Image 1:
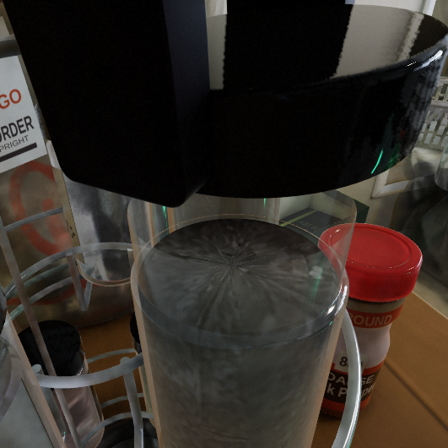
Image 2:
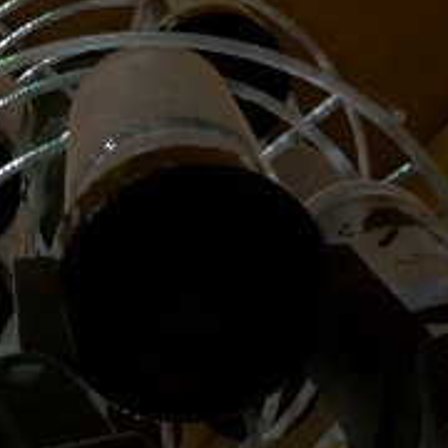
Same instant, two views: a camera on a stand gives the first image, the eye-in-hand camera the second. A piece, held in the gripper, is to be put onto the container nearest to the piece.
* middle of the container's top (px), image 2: (173,225)
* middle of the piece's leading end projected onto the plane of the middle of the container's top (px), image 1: (245,262)
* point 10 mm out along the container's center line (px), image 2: (177,245)
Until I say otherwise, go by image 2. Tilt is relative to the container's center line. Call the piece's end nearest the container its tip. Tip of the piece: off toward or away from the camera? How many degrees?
Away, 2°
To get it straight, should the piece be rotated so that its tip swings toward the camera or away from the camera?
Toward the camera
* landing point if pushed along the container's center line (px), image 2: (166,214)
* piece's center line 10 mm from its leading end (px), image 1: (256,56)
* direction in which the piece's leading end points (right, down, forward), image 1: [0.14, 0.76, 0.63]
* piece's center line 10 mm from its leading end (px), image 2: (191,296)
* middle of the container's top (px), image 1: (232,262)
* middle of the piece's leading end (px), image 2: (179,273)
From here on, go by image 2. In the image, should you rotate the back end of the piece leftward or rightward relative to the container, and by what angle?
Leftward, 6°
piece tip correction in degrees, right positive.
6
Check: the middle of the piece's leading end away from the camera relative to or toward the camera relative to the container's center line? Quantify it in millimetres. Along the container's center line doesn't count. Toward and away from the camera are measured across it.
toward, 2.6 mm
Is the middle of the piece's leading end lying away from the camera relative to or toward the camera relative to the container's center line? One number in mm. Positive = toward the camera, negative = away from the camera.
+2.6
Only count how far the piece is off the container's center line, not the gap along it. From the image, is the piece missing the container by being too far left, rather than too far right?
Yes
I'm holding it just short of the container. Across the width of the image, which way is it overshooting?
To the left.
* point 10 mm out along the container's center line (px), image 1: (233,220)
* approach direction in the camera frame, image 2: [0.08, -0.41, 0.91]
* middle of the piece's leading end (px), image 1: (252,122)
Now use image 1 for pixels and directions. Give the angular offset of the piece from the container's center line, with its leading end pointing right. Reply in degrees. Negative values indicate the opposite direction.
0
